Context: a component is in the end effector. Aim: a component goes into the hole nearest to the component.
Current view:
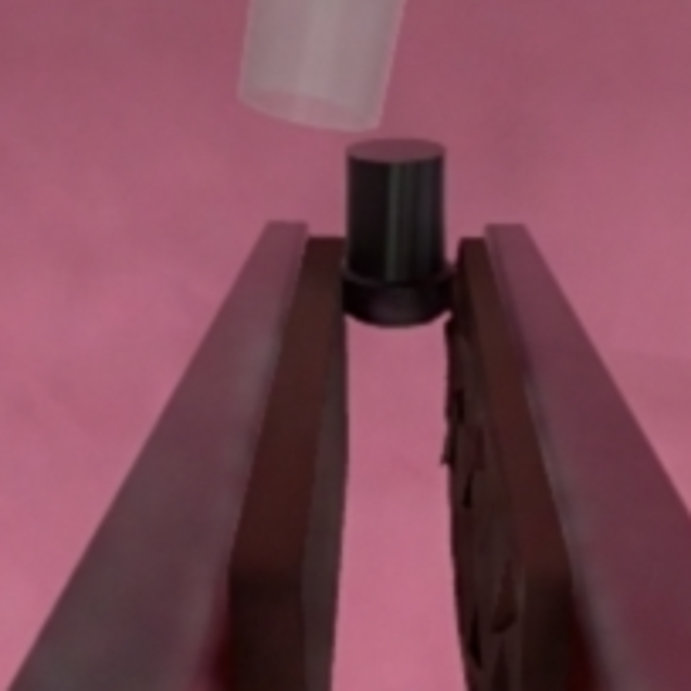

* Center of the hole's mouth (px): (308, 108)
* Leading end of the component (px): (395, 149)
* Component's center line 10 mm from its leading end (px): (396, 286)
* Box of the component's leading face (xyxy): [343, 137, 447, 161]
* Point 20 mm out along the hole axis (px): (263, 371)
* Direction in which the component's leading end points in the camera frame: [-0.01, -0.88, -0.48]
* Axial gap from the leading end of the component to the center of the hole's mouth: 1.5 mm
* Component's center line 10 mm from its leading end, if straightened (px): (365, 283)
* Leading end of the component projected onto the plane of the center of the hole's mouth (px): (399, 127)
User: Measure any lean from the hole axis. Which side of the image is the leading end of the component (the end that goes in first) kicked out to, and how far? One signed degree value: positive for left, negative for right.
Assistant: 13°
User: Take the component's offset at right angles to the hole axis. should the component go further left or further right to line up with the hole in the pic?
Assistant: further left
